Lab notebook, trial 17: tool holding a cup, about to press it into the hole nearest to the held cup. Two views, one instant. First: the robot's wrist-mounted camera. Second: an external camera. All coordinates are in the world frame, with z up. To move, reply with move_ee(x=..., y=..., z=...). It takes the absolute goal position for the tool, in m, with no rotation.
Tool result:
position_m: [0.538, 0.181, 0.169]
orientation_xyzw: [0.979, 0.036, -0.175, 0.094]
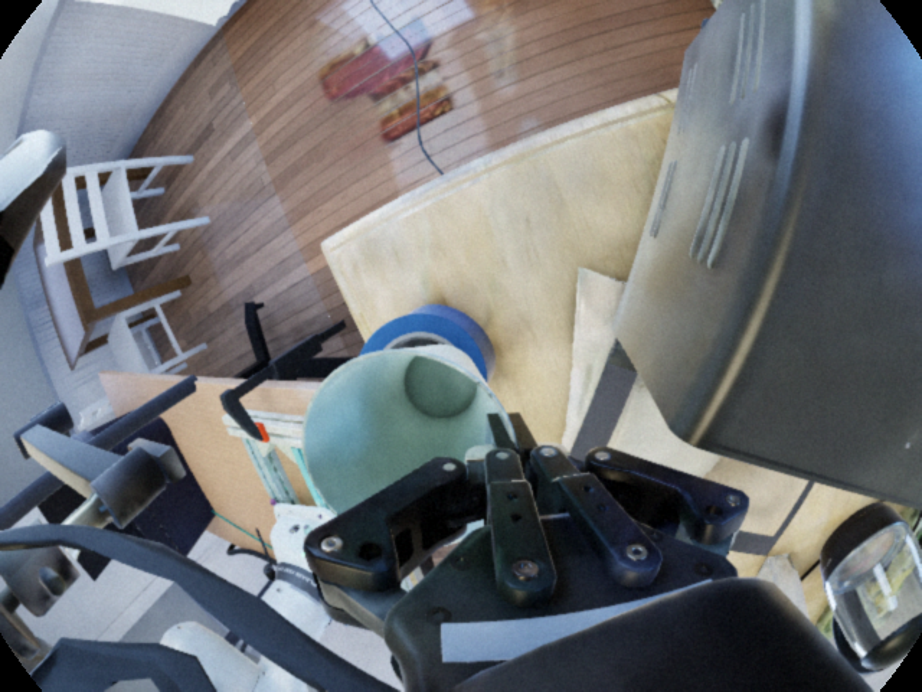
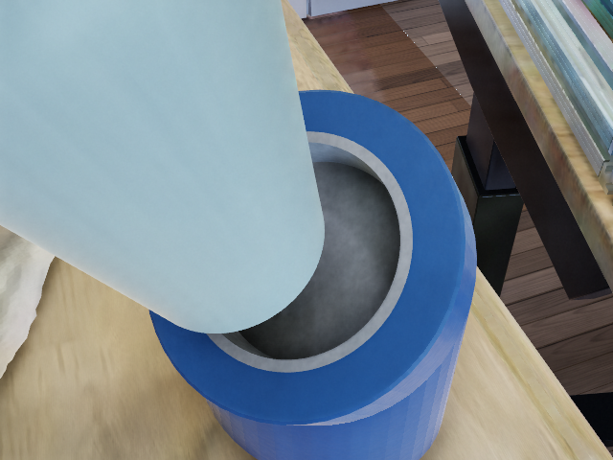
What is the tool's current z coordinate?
0.169 m
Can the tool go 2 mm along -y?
move_ee(x=0.538, y=0.179, z=0.169)
